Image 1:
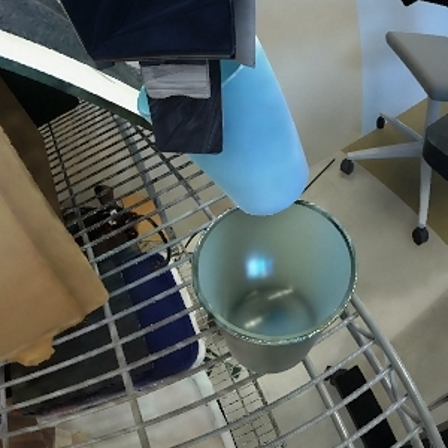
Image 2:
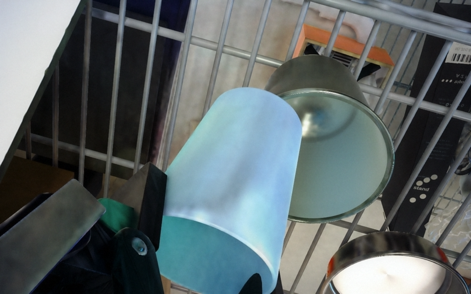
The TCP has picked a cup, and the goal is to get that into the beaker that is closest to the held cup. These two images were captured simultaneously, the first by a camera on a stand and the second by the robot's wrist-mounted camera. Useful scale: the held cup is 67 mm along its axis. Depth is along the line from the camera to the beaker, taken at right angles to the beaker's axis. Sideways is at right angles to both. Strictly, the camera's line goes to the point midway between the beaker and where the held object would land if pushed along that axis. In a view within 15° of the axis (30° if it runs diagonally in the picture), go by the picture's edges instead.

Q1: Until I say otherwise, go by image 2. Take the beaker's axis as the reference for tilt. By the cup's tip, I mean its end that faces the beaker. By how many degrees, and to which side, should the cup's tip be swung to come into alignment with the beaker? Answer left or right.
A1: 9 degrees, left
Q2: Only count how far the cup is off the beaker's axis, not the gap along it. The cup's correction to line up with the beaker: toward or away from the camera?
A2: Away
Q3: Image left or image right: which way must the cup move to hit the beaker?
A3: Image right
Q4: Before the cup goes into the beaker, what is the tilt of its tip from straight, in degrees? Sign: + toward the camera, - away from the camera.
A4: +16°
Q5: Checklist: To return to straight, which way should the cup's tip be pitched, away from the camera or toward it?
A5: The tip should be pitched 16° away from the camera.
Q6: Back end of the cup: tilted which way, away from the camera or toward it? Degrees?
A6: Away from the camera, 16°
